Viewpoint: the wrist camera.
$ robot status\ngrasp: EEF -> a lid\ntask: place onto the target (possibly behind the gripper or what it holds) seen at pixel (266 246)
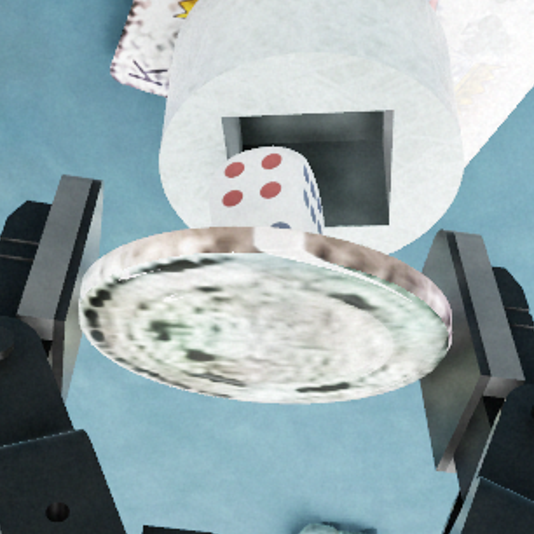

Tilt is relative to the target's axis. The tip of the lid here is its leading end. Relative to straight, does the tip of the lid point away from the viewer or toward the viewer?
toward
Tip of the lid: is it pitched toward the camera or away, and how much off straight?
Toward, 11°
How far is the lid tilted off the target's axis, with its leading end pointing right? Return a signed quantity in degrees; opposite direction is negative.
2
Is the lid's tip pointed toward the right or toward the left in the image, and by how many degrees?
Toward the right, 2°
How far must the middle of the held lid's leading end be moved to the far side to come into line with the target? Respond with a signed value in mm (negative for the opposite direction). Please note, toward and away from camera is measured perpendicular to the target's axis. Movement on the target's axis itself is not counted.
5
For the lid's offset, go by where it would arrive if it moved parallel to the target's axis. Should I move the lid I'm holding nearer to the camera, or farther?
I should move it farther.
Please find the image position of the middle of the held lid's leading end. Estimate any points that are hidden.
(263, 319)
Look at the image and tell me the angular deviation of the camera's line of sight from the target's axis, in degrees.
50°
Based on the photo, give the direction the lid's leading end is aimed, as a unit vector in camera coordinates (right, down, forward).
[0.08, -0.89, 0.44]
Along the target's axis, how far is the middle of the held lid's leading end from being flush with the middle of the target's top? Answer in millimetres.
20 mm
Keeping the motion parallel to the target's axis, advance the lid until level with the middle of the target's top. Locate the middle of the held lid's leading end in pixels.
(267, 229)
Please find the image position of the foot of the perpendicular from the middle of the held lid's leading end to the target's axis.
(263, 337)
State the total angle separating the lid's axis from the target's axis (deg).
12°
